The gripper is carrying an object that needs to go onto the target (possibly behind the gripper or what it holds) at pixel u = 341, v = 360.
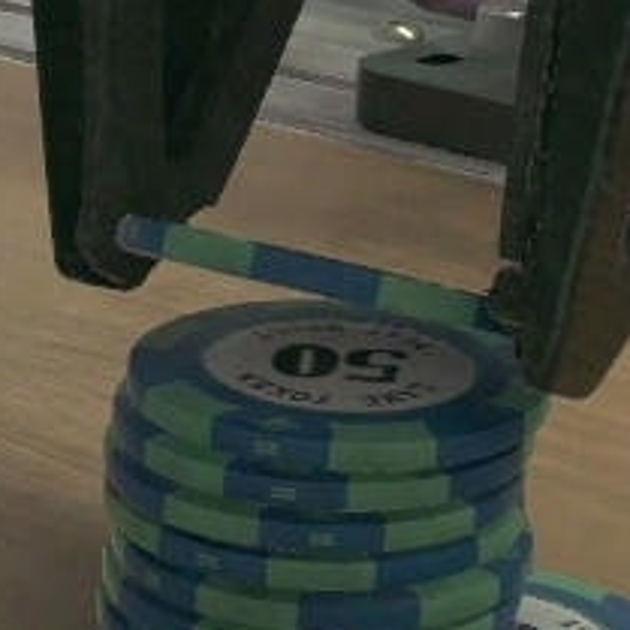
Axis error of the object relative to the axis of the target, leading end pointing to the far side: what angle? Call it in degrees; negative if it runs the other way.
-17.9

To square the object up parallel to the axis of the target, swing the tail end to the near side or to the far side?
near side

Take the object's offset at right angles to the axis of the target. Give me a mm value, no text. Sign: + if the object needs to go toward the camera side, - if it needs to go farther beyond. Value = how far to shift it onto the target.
-3.4

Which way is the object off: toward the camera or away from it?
Toward the camera, 3.4 mm.

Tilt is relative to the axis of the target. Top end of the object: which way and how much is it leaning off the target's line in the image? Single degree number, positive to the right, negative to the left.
9.0°

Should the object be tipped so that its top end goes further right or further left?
left
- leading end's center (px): [329, 297]
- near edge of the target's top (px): [337, 436]
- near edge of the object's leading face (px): [339, 300]
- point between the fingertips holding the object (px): [320, 316]
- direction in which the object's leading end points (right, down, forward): [-0.23, 0.97, 0.01]
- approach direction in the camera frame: [-0.09, 0.94, 0.33]
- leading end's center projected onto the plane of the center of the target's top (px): [324, 371]
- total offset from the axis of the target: 3.8 mm
